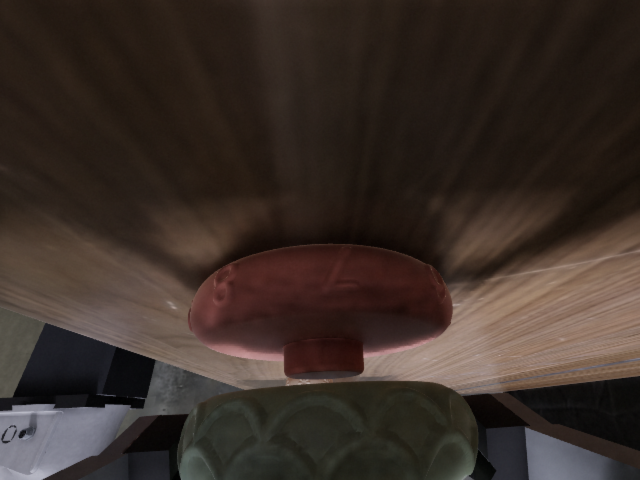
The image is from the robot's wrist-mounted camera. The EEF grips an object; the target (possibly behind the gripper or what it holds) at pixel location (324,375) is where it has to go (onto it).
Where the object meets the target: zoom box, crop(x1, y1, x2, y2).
crop(110, 110, 480, 480)
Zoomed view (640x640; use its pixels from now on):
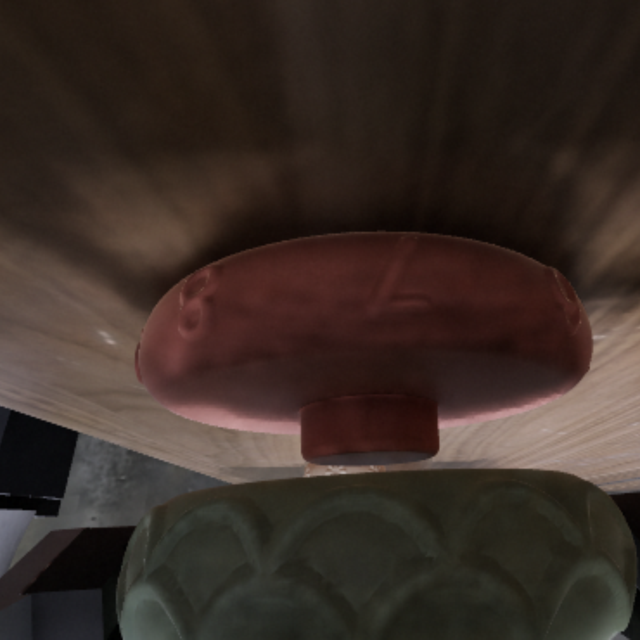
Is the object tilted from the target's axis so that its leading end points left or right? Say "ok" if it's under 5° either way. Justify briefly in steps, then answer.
Leading end at (374, 489)
10 mm back along its center line: (378, 569)
If it were straight, that would be at (377, 569)
The difference has a component of 0.8 px right
At about 7.11 px/mm, that's 0.8 / 7.11 = 0.1 mm
Its rear end leans asin(0.1 / 10) = 1° that way, so its leading end points left
Answer: ok
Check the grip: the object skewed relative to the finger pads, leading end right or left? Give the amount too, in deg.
0°
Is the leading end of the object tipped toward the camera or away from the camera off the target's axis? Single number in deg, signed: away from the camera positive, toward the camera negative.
0
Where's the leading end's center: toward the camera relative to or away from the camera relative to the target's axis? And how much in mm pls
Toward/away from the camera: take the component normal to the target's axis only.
Hard to tell from this view: probably between 26.0 mm toward and 14.0 mm toward. A closer look or another angle would help.
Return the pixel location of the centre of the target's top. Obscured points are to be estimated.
(371, 459)
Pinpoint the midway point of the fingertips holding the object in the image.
(376, 550)
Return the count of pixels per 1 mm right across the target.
5.4
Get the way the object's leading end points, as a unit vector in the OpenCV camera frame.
[-0.05, -0.85, 0.52]
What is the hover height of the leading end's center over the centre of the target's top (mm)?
5.7
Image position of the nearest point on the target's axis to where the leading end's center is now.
(372, 494)
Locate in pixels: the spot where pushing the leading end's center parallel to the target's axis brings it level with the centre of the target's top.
(372, 447)
